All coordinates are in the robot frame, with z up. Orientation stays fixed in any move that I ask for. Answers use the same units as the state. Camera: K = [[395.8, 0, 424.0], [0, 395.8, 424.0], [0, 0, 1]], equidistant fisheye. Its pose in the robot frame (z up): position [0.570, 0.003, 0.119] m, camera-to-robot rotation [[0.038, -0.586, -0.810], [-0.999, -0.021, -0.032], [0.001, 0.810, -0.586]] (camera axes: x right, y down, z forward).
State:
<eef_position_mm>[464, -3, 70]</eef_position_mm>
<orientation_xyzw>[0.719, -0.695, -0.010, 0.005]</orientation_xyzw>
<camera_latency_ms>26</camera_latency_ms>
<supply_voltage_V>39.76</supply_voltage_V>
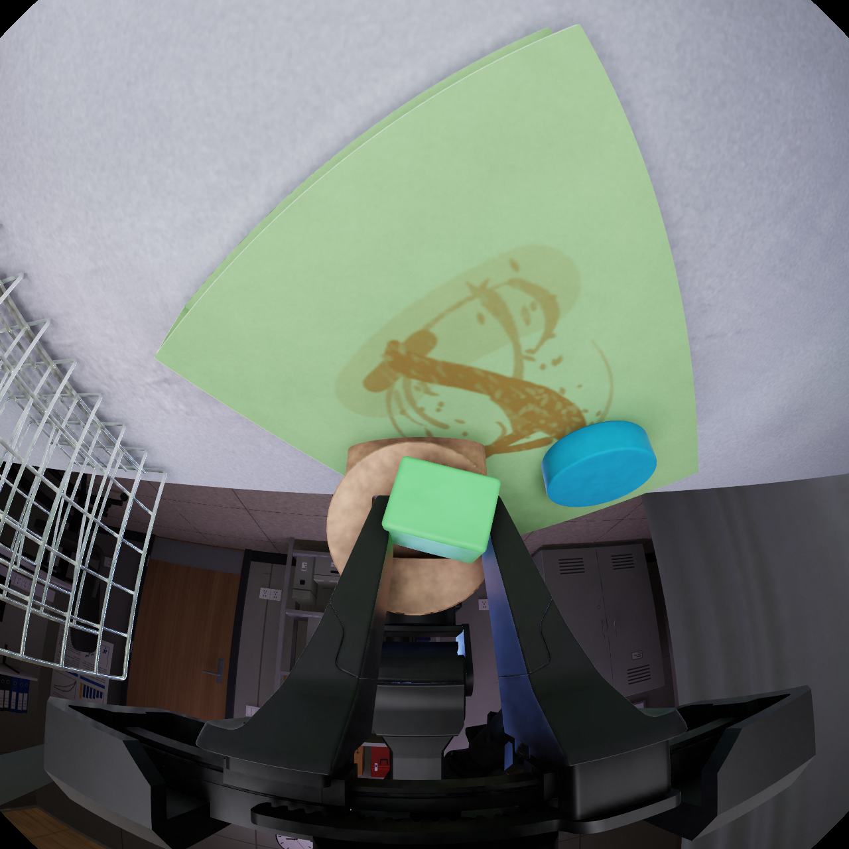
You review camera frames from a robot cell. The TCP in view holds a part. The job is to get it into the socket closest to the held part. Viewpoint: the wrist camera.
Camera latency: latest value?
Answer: 26 ms
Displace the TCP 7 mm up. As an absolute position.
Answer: [464, -3, 77]
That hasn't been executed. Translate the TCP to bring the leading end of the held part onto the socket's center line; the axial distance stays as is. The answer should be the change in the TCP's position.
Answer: [-1, 8, 1]
